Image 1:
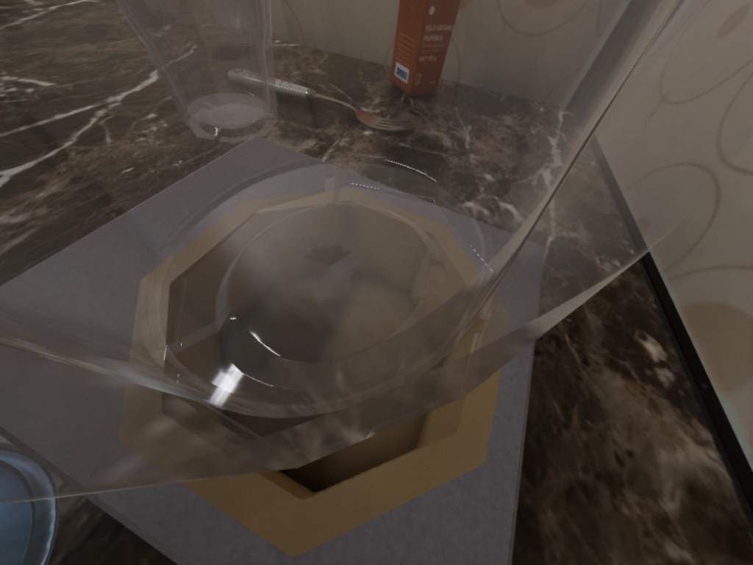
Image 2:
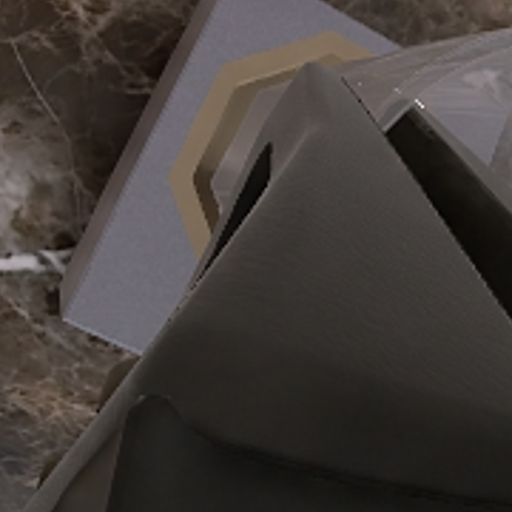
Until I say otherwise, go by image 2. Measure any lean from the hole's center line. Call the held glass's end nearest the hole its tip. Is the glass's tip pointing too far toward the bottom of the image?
No
